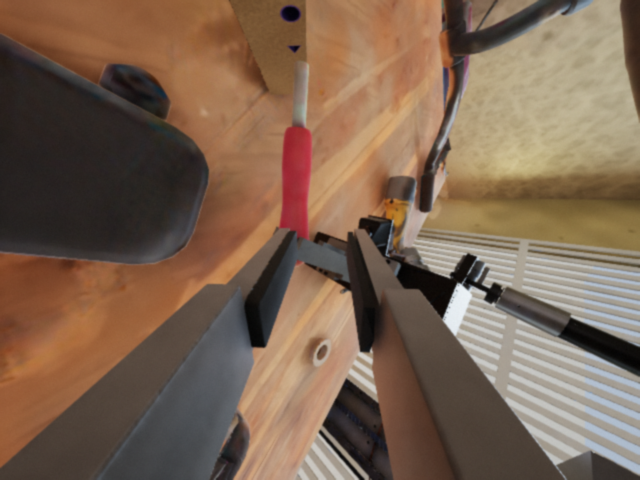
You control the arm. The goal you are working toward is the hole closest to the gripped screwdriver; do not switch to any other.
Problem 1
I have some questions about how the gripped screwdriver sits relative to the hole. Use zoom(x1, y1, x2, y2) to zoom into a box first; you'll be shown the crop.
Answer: zoom(220, 0, 390, 170)
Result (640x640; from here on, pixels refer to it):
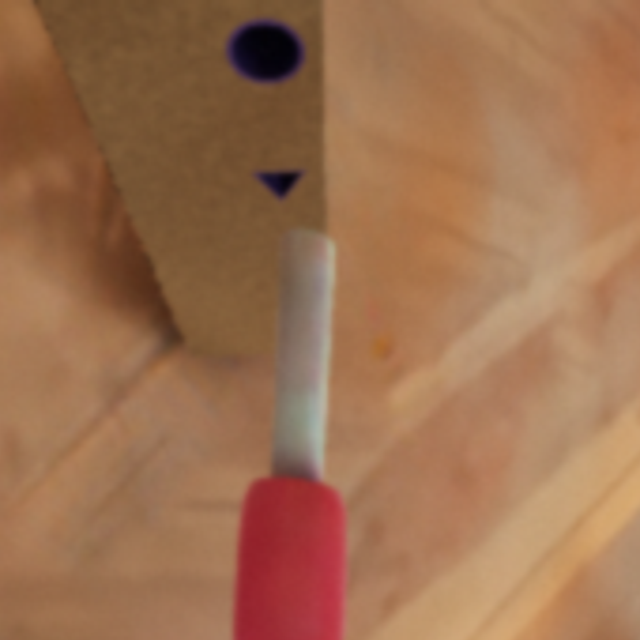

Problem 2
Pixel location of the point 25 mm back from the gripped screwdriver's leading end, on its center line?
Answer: x=298, y=444

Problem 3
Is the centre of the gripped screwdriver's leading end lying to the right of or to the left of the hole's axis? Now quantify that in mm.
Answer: 4 mm right

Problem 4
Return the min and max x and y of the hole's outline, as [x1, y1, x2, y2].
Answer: [232, 24, 299, 79]

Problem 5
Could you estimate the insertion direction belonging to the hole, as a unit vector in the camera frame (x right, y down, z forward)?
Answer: [-0.06, -0.96, -0.29]

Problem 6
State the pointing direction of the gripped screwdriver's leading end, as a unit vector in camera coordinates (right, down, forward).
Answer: [0.08, -0.96, -0.27]

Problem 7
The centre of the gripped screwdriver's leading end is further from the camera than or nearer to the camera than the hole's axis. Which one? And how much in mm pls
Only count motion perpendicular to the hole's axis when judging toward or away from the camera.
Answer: 1 mm further

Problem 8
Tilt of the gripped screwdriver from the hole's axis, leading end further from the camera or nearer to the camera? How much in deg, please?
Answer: 1° further

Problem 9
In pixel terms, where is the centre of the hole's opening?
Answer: x=266, y=53

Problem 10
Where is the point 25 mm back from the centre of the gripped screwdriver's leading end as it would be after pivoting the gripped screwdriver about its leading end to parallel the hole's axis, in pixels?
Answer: x=321, y=446

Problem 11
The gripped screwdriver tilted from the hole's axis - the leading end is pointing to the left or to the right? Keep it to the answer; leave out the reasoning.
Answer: right

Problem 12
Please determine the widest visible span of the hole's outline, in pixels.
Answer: 68

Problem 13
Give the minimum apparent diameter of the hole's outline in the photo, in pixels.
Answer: 55

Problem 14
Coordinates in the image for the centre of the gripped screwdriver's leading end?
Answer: x=307, y=244

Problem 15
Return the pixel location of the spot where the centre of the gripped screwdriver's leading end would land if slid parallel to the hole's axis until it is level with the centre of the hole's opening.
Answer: x=294, y=57
